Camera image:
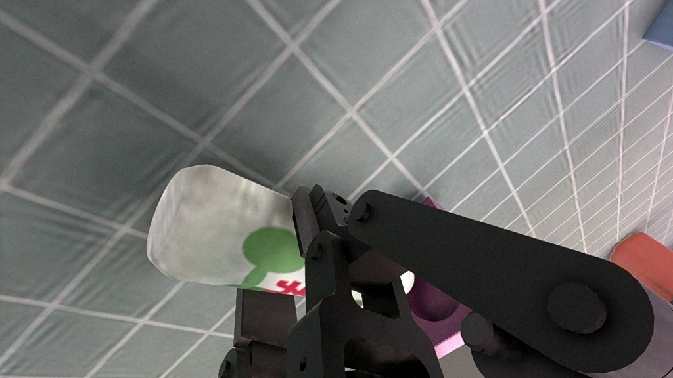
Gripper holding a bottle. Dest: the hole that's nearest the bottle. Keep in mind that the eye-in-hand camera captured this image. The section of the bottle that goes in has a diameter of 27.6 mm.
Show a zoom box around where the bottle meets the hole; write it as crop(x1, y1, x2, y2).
crop(130, 28, 480, 378)
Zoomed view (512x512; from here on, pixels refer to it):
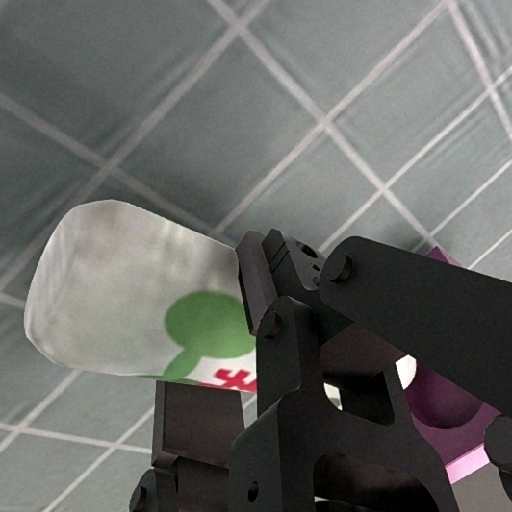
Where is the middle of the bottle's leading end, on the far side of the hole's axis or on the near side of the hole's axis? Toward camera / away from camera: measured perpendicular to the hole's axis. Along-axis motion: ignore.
Far side
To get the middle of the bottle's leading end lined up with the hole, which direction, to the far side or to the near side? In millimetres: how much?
13.3 mm to the near side
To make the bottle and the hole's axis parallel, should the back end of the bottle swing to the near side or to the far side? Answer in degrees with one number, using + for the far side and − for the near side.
-8
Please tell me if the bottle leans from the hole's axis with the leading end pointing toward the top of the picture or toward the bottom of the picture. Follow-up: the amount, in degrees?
3 deg up
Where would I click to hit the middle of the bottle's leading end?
(397, 366)
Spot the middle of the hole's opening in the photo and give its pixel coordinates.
(441, 380)
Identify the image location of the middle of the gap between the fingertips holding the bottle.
(236, 320)
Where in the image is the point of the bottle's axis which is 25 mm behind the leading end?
(348, 353)
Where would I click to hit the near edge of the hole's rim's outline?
(484, 397)
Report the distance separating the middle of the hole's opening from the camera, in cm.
18.3 cm
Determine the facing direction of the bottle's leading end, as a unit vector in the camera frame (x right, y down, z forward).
[0.74, 0.33, 0.58]
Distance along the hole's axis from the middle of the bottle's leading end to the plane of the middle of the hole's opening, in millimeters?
7.6 mm
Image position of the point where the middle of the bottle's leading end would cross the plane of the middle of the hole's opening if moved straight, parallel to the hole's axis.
(407, 370)
